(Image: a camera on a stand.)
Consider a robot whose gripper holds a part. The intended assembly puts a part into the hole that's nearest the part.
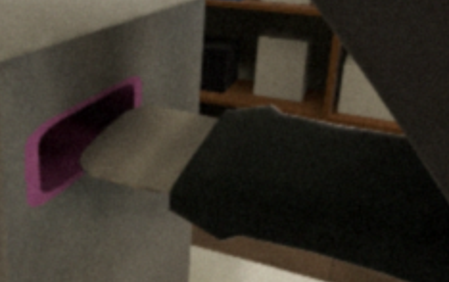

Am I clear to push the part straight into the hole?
Not yet. Twist the part 8° clockwise, as seen from its back end. Then guide it straight in.

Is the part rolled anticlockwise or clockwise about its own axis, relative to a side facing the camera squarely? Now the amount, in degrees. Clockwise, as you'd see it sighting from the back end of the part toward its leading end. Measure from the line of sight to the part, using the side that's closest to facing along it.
34° anticlockwise

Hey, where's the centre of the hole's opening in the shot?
[93, 132]

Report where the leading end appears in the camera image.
[103, 131]

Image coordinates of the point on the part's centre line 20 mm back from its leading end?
[227, 159]

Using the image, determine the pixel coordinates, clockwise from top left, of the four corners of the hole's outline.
[37, 132], [134, 79], [133, 132], [40, 200]

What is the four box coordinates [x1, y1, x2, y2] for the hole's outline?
[37, 79, 134, 200]

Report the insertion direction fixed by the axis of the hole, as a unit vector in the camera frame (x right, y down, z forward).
[-0.91, -0.15, 0.39]

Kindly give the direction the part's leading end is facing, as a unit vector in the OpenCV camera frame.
[-0.91, -0.16, 0.38]

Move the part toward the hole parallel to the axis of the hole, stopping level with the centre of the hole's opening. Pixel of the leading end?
[93, 129]

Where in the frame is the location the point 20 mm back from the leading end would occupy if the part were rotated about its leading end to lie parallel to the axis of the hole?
[226, 158]
